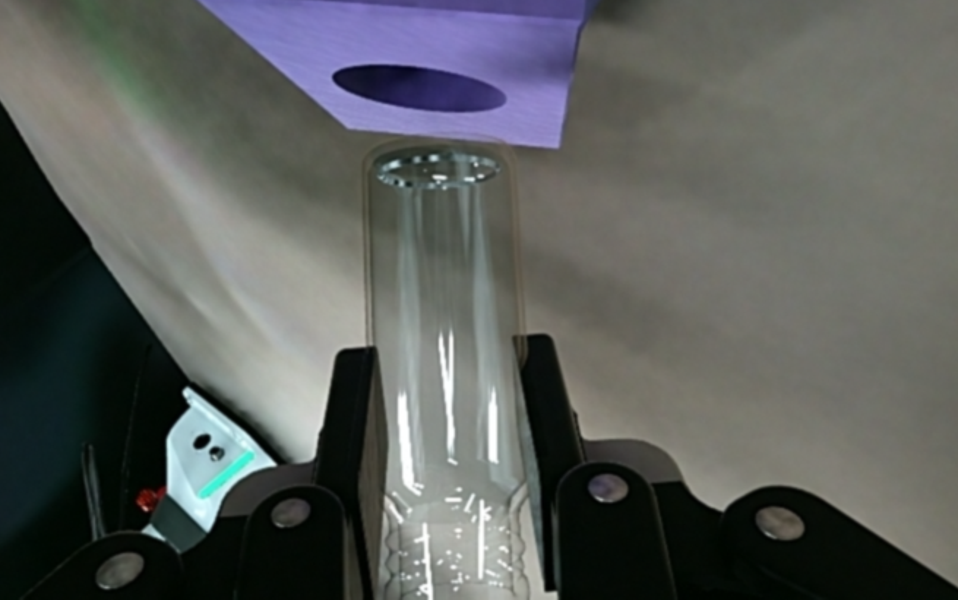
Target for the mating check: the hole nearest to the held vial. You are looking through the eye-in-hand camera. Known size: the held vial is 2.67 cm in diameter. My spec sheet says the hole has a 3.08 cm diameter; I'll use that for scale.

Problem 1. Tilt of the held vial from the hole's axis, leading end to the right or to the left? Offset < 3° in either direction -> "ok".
left
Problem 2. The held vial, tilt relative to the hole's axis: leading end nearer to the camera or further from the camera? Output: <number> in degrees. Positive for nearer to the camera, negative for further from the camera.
-5.9
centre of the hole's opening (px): [420, 90]
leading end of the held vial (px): [438, 149]
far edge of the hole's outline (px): [419, 109]
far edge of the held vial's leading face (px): [436, 167]
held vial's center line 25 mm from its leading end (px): [444, 293]
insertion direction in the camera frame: [0.11, -0.99, 0.04]
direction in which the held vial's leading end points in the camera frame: [-0.04, -0.99, 0.13]
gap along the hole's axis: 10.2 mm
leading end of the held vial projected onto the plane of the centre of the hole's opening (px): [445, 91]
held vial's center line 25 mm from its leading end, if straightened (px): [421, 293]
